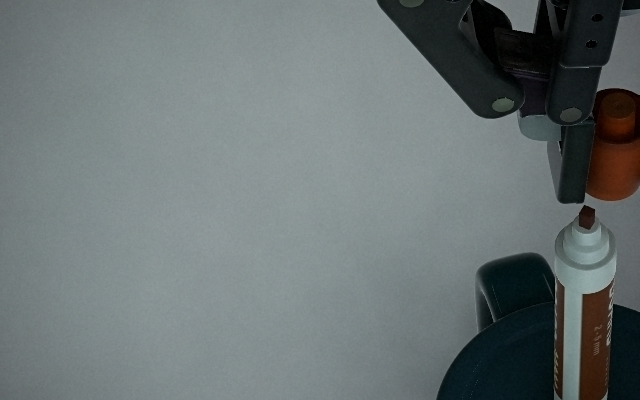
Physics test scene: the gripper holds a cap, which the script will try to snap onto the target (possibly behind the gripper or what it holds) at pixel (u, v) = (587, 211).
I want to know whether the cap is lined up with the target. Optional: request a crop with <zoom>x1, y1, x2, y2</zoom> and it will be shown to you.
<zoom>480, 70, 640, 230</zoom>
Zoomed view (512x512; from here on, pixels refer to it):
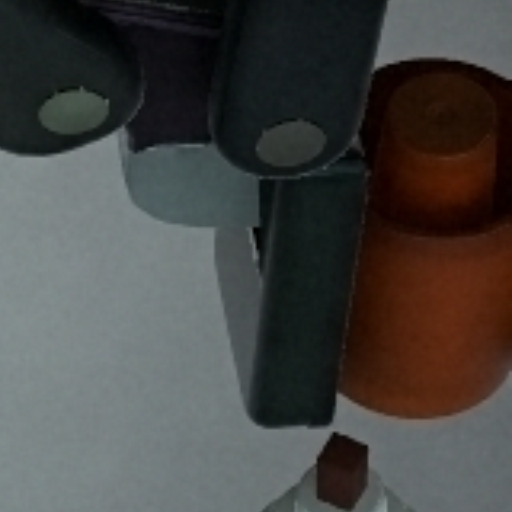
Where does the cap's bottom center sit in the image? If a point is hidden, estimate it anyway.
[412, 337]
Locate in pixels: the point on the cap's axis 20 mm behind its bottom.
[431, 190]
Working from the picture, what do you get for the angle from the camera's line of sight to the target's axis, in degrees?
35
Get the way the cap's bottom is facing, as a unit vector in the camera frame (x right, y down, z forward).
[0.03, 0.60, 0.80]
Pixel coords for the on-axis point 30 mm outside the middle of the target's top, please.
[350, 245]
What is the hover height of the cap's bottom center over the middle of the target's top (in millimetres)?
15.9
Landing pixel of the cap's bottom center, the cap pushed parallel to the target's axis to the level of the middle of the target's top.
[406, 444]
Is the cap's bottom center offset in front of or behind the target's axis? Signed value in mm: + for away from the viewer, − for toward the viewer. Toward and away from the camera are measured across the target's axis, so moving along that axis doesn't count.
1.0
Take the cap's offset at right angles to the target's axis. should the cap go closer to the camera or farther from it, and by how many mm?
closer to the camera, 1.0 mm
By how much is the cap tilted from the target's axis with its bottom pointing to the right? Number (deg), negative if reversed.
-3
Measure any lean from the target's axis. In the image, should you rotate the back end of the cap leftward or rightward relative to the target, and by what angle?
Leftward, 3°
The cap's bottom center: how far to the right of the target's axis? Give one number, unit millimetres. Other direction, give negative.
5.5
